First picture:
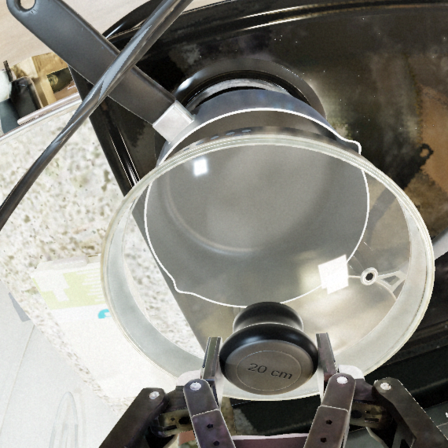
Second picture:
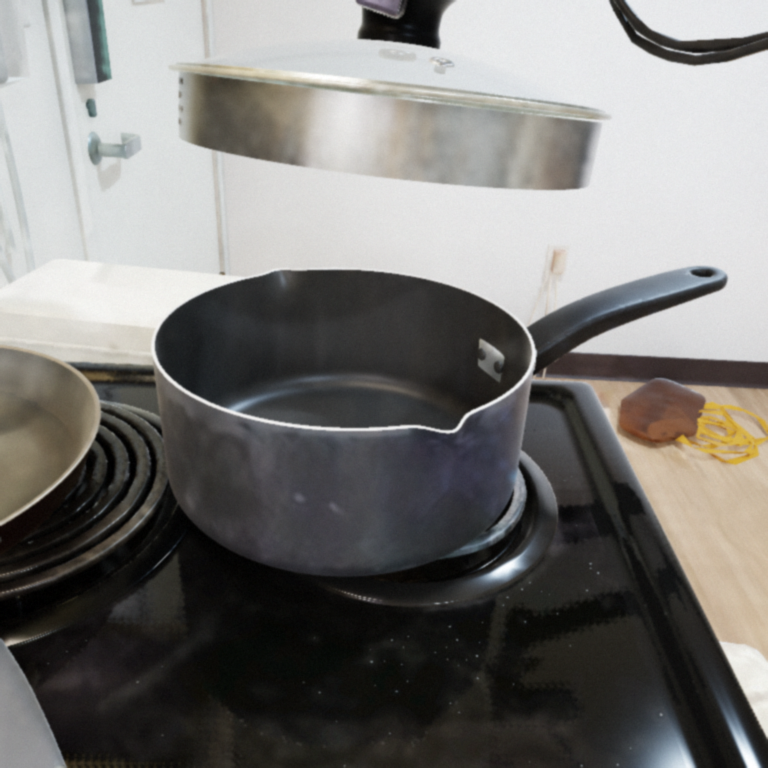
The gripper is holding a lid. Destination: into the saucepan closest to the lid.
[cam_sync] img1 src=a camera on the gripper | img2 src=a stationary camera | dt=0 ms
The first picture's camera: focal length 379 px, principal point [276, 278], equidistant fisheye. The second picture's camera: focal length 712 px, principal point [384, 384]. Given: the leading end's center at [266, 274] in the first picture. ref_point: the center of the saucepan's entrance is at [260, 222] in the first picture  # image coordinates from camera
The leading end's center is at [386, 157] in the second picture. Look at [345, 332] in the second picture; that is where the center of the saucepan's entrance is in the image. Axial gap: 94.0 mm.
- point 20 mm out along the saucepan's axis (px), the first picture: [263, 234]
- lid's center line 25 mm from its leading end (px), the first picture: [267, 298]
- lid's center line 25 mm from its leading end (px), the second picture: [392, 103]
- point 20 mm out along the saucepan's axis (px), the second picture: [345, 298]
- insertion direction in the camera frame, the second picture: [-0.04, 0.87, 0.48]
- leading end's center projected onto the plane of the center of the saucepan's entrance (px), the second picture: [378, 331]
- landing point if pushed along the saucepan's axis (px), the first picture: [251, 206]
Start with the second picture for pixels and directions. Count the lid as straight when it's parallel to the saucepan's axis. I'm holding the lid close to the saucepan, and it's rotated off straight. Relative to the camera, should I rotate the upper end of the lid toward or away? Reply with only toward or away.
toward
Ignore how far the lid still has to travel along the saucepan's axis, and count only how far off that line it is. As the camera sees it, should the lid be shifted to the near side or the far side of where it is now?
the near side
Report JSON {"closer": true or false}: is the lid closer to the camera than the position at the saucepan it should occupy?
{"closer": false}
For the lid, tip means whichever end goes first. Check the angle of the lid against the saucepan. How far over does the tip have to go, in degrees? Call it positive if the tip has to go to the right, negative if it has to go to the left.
+4.1°
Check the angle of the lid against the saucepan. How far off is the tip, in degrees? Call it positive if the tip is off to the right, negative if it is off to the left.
-4.1°
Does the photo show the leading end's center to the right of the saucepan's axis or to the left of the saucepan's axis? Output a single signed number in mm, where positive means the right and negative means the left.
18.4
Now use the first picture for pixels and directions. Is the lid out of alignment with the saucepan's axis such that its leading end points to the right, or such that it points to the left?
right
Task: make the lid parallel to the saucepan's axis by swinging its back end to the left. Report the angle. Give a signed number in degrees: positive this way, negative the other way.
-6.7
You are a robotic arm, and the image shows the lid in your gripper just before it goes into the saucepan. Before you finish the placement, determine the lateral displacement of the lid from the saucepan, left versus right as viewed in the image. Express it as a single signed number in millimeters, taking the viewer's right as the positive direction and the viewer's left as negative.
-4.1 mm
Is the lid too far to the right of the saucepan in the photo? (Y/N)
N
